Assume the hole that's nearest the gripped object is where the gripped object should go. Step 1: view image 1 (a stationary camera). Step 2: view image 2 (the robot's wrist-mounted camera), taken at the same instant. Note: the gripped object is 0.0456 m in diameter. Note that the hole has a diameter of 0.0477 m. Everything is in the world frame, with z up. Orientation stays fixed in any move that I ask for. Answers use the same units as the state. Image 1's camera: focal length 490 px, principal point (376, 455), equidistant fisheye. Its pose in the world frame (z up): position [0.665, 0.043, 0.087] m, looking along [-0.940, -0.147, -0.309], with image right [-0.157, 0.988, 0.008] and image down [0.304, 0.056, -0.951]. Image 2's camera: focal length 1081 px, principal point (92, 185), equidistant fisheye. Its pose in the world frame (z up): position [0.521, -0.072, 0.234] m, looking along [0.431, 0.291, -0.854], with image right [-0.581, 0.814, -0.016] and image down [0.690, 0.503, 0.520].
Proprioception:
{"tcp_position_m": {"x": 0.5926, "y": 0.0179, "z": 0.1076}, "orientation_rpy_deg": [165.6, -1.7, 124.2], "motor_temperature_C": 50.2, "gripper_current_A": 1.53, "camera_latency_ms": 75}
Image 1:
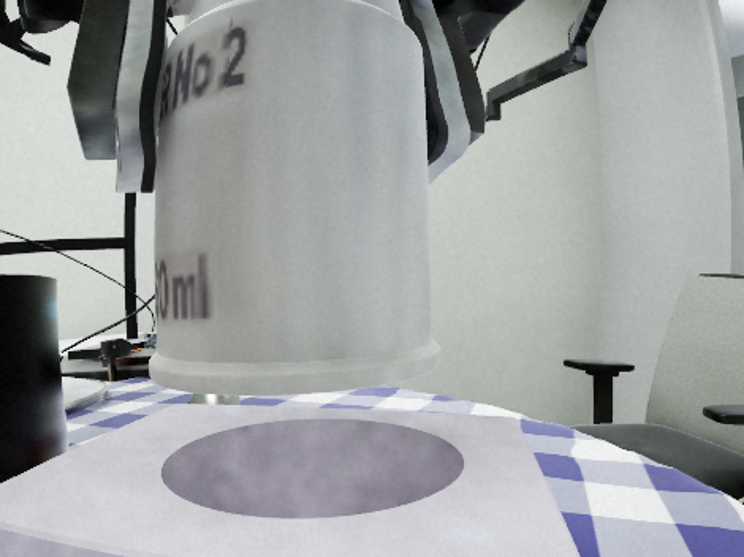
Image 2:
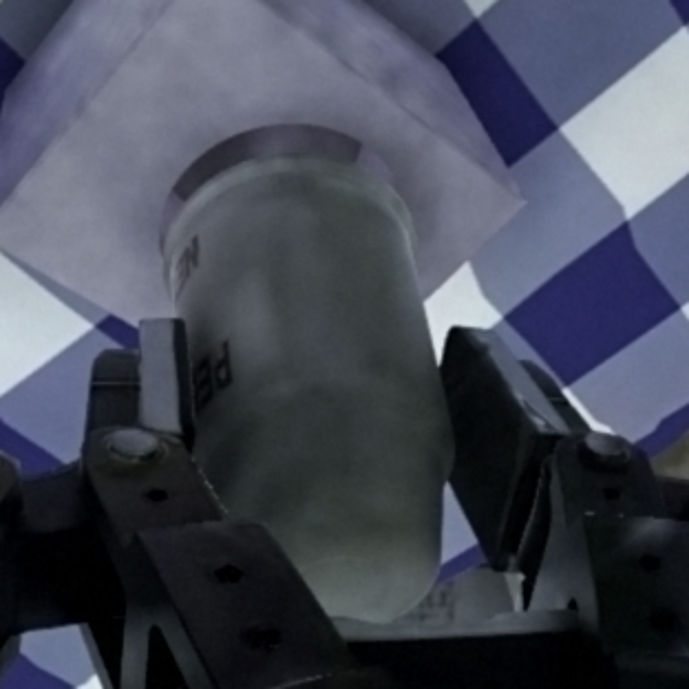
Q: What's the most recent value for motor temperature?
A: 50.2 C
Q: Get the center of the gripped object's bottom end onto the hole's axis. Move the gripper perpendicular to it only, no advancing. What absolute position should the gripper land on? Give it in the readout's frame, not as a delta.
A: {"x": 0.5955, "y": 0.0212, "z": 0.1076}
